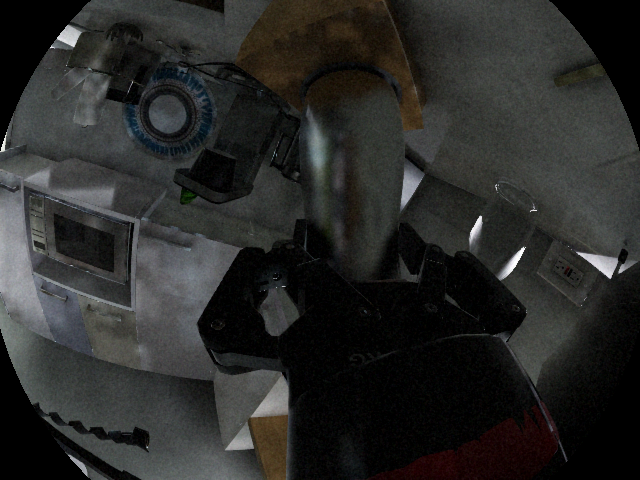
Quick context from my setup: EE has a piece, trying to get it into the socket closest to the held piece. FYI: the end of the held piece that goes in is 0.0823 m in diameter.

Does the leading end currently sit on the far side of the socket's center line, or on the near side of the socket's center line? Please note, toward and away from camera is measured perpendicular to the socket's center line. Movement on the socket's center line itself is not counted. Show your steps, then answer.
Leading end at (351, 97), socket at (350, 96)
Gap along the axis ≈ 5.7 mm
Pushed straight in, it lands at (350, 92)
Its miss has a component of 4.1 px to the near side
Scale that way ≈ 0.63 px/mm
Offset = 4.1 / 0.63 = 6.5 mm
So: Near side

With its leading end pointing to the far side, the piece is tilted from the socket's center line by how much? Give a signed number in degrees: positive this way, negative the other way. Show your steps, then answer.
If it were straight, the piece would be seen about 53° from end-on
It's seen about 53° from end-on
Its rear end leans 53 - 53 = 0°
So: 0
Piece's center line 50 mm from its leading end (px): (352, 145)
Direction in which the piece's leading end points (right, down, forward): [0.03, -1.00, 0.02]
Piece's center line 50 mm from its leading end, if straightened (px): (352, 145)
